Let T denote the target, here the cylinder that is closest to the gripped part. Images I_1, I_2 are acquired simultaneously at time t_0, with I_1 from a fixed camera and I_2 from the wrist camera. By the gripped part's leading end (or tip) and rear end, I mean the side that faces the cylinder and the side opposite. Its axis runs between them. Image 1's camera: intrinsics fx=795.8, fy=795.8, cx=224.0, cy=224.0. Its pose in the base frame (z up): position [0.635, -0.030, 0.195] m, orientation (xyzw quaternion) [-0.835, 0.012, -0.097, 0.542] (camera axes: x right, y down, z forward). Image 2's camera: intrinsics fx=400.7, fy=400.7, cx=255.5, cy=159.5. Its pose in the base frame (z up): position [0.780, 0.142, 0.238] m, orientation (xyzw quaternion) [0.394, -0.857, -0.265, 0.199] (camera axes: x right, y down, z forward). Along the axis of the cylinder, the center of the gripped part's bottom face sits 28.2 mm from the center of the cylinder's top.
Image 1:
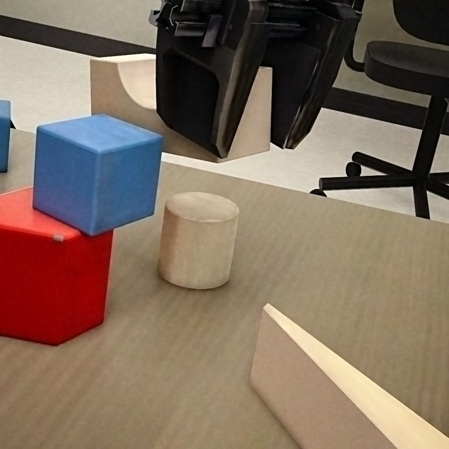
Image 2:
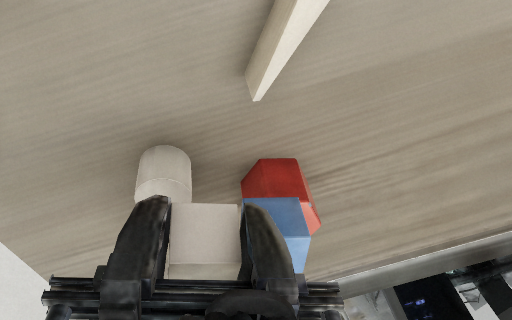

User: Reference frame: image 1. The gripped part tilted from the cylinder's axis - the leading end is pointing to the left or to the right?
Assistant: Right
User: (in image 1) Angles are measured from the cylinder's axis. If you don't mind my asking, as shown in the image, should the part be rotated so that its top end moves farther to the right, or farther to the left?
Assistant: Its top end should move 7° farther to the right.
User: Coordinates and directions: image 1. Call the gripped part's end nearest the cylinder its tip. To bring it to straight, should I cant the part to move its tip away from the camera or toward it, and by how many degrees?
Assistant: Tip away from the camera, 6°
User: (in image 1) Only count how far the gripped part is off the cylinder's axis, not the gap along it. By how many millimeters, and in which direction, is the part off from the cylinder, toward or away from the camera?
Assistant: 13.9 mm toward the camera
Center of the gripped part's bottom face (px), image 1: [178, 144]
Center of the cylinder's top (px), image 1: [202, 205]
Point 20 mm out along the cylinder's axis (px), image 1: [209, 157]
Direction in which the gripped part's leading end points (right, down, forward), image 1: [-0.02, 0.95, 0.30]
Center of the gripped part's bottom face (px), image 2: [199, 240]
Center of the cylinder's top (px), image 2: [163, 199]
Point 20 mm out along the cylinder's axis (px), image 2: [161, 227]
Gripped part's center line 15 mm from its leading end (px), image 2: [199, 268]
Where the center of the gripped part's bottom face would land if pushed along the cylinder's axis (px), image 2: [198, 201]
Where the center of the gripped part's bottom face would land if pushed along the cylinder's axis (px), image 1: [169, 214]
